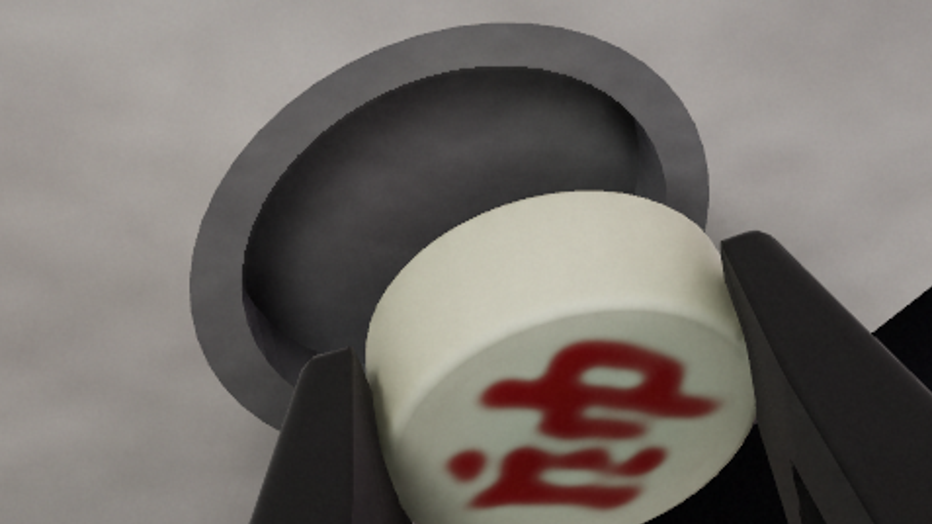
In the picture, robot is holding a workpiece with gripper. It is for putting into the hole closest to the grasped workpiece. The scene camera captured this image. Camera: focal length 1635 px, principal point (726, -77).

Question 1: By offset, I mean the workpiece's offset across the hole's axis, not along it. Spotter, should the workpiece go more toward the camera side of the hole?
Yes

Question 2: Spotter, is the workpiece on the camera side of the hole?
No

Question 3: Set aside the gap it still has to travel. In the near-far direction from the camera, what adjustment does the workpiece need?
Move it nearer the camera.

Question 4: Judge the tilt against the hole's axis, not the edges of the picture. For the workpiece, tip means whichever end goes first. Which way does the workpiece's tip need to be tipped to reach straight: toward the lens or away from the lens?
Away from the lens, by 6°.

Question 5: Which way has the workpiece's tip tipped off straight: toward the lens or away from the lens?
Toward the lens, by 6°.

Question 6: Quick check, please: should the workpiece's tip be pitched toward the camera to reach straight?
No

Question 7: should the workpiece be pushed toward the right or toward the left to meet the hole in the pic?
toward the left

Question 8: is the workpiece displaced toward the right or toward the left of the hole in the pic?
toward the right

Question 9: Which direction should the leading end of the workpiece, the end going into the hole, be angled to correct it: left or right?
left

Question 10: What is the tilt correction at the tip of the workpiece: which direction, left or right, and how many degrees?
Left, 8°

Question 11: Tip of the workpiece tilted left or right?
Right
